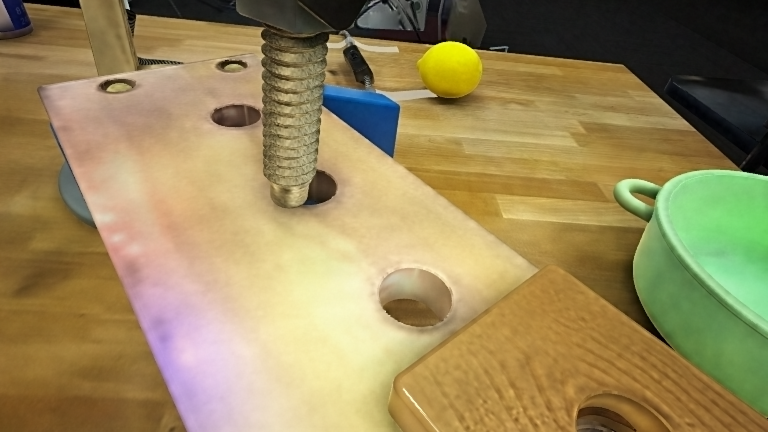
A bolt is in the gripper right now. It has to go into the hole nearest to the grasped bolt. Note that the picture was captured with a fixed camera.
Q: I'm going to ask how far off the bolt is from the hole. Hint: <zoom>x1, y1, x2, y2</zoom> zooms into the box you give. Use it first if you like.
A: <zoom>160, 0, 460, 300</zoom>
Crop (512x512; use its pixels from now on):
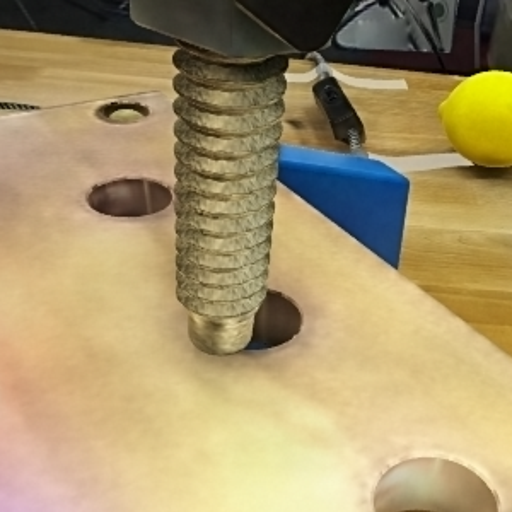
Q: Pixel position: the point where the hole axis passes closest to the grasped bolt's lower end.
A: (252, 312)
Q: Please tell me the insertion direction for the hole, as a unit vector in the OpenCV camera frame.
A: [-0.10, 0.75, 0.65]
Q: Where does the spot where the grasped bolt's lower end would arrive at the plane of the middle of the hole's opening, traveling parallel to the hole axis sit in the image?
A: (220, 342)
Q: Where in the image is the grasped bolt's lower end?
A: (220, 337)
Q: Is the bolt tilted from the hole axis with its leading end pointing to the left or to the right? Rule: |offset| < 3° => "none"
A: left
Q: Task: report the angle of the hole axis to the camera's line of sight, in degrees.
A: 52.6°
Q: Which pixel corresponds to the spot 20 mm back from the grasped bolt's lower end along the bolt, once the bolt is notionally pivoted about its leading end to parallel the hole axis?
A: (211, 204)
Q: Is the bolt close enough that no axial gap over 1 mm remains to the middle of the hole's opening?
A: yes
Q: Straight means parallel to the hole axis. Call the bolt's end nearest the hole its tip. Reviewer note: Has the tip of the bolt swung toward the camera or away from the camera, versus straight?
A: The tip has swung 3.4° away from the camera.
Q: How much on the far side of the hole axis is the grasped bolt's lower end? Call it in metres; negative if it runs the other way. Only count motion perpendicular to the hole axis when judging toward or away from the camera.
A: -0.0054
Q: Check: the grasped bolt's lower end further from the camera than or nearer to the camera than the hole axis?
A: nearer
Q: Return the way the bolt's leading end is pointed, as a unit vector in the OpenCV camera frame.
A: [-0.18, 0.71, 0.68]
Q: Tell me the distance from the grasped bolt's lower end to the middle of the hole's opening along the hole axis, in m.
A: 0.0009 m
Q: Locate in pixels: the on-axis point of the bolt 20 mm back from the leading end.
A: (224, 210)
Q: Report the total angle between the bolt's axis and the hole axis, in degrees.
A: 5.4°
